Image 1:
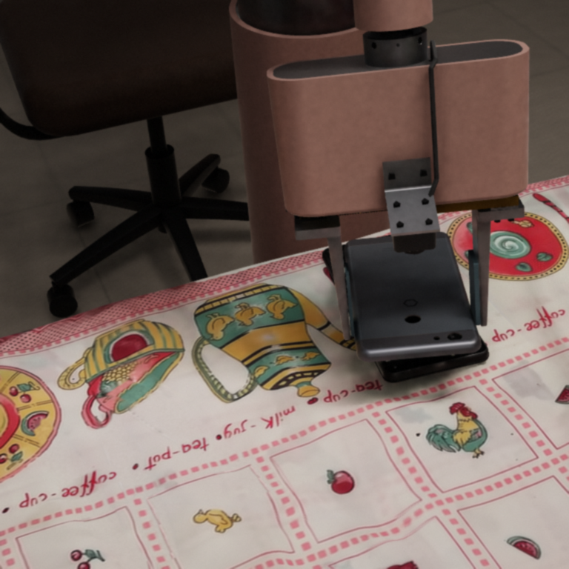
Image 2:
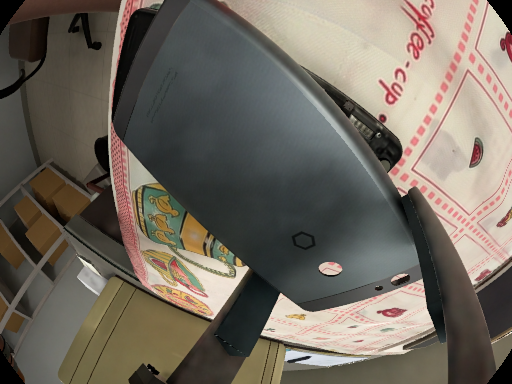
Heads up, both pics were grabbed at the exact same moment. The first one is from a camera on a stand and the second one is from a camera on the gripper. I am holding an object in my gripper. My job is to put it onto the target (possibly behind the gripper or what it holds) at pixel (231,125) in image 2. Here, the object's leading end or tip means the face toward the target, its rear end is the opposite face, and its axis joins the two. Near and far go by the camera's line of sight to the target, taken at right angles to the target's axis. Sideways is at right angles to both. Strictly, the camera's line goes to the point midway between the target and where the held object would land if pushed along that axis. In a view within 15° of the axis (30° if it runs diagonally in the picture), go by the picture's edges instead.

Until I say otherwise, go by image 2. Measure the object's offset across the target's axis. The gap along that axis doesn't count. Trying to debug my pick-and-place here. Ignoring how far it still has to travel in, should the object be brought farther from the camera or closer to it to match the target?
Closer
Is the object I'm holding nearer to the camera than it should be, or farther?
It's farther than it should be.
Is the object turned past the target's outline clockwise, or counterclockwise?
clockwise
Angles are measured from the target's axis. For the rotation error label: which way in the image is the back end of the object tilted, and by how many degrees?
Left, 8°
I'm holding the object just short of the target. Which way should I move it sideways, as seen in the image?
Left.
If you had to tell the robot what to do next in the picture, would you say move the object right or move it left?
I'd say move it left.
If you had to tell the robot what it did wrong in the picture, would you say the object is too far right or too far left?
I'd say it's too far right.
